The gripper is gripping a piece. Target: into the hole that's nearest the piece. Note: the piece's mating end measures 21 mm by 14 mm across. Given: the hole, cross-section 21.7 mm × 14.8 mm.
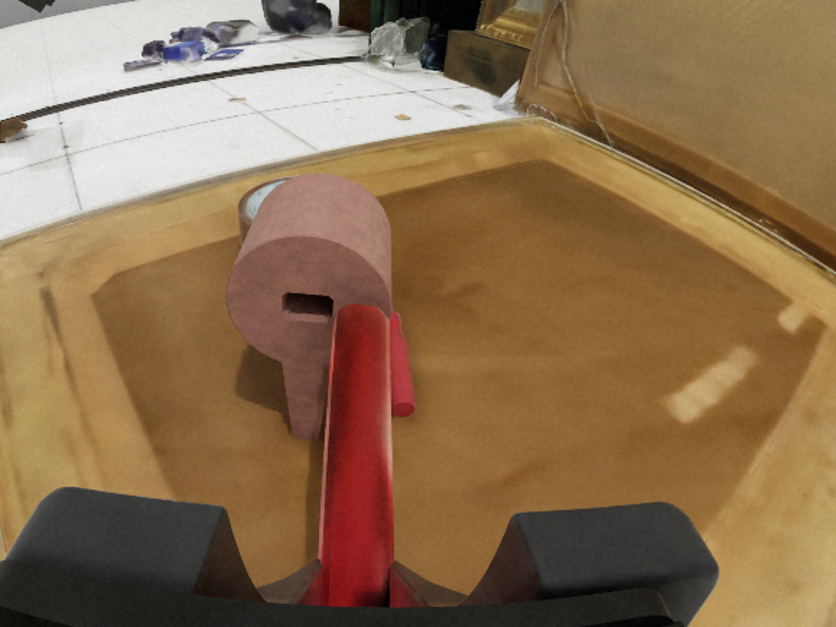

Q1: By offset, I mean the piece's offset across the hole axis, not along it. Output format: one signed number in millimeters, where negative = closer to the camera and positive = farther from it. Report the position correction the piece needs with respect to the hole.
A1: 8.3
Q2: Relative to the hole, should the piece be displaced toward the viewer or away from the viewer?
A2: Away from the viewer
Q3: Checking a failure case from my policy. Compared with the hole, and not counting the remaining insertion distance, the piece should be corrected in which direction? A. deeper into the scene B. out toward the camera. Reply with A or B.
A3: A
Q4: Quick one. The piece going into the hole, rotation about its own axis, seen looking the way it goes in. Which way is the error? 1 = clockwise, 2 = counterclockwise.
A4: 1
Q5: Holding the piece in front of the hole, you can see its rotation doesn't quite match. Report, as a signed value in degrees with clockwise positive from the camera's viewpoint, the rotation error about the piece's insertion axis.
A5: +7 degrees
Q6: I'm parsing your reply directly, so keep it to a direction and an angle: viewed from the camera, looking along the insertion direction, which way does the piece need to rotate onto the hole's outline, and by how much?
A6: counterclockwise 7°
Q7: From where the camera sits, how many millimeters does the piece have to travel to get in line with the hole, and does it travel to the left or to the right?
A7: 22.3 mm, to the left
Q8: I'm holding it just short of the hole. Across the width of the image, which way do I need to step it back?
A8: To the left.
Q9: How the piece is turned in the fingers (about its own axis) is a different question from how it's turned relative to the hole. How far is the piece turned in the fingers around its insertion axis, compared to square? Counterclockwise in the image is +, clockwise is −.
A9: -10°
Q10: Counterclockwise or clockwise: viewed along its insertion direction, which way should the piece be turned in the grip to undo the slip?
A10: It should be turned counterclockwise in the grip.
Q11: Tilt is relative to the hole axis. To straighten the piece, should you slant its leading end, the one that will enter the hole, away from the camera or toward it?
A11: away
